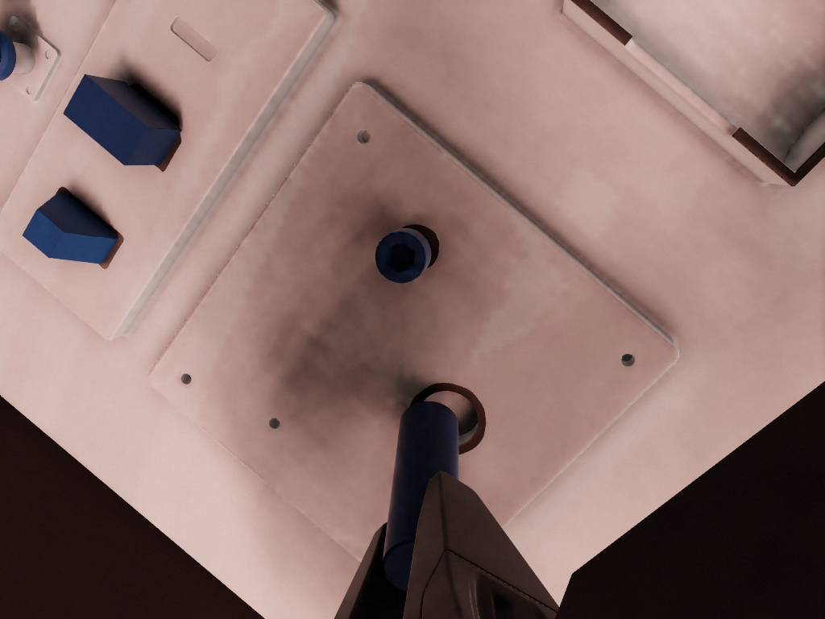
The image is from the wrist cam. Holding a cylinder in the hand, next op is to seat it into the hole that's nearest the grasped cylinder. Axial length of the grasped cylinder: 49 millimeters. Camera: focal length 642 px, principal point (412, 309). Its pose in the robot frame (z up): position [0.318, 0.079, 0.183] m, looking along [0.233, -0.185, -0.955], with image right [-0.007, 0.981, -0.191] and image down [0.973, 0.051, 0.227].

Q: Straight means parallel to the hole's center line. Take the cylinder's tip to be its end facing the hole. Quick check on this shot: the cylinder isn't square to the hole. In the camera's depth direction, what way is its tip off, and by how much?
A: Toward the camera, 10°
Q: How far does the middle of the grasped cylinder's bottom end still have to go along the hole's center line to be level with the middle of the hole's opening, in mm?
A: 5 mm
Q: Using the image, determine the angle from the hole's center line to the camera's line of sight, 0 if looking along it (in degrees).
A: 24
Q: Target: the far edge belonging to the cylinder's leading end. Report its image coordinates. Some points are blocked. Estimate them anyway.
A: (419, 446)
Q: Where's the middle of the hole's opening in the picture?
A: (447, 419)
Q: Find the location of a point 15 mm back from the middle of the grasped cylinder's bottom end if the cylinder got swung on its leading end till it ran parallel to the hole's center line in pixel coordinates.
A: (419, 448)
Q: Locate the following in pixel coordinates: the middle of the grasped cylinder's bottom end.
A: (429, 424)
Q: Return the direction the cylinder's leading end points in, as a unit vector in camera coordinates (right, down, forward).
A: [0.06, -0.45, 0.89]
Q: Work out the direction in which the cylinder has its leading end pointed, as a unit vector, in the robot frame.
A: [-0.23, -0.13, -0.96]
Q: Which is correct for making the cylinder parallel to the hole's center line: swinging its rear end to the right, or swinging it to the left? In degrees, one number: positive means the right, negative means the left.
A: -11
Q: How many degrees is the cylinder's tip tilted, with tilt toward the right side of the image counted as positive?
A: -11°
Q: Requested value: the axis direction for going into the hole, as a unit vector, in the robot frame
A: [0.00, 0.00, -1.00]
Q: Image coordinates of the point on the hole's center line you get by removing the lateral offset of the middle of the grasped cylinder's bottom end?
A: (444, 427)
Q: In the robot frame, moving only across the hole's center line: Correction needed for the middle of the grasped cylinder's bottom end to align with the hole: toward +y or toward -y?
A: +y
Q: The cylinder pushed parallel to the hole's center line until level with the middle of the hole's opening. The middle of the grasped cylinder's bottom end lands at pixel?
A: (432, 416)
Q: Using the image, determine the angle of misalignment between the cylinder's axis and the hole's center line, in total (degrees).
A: 15
